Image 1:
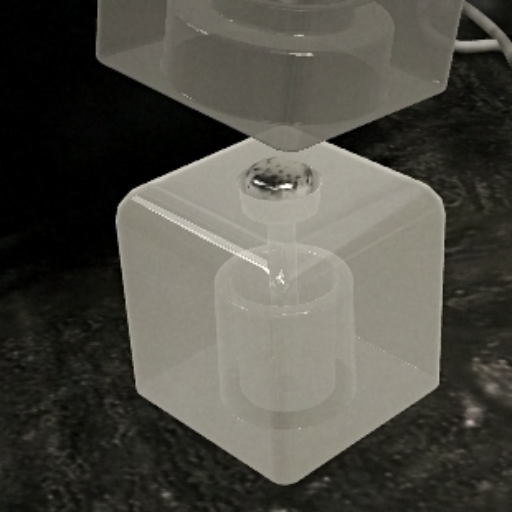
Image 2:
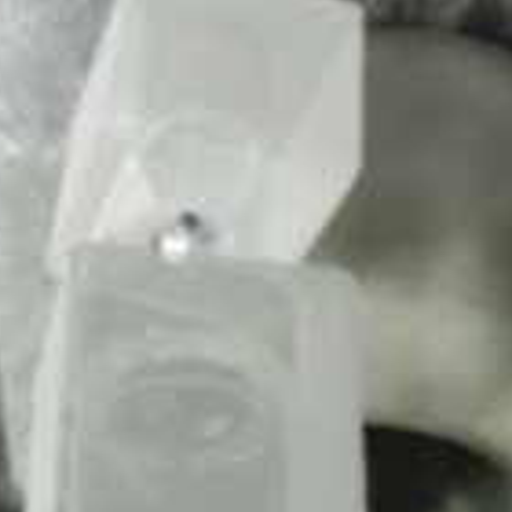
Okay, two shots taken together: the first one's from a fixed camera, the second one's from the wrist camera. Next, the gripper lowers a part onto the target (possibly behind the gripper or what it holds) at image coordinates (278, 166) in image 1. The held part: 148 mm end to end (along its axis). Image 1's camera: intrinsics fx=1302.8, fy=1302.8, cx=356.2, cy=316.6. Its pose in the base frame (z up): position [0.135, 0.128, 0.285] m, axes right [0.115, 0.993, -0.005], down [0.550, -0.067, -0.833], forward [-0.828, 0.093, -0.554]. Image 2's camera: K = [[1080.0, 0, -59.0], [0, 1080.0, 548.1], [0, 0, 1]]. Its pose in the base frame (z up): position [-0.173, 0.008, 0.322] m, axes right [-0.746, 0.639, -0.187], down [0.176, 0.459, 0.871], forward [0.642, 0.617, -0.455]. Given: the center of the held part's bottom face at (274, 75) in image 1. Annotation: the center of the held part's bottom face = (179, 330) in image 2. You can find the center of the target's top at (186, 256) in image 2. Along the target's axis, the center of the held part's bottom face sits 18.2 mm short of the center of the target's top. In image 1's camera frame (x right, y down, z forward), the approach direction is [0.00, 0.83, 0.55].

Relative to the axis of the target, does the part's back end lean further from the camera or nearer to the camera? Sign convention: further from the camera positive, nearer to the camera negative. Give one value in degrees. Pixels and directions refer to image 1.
0
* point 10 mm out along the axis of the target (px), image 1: (276, 117)
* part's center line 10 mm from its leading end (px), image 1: (280, 23)
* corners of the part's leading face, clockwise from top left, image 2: (72, 235), (361, 268), (264, 406), (33, 381)
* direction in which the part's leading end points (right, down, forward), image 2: [0.09, -0.93, 0.36]
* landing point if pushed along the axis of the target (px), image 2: (187, 255)
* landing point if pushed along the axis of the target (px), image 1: (278, 165)
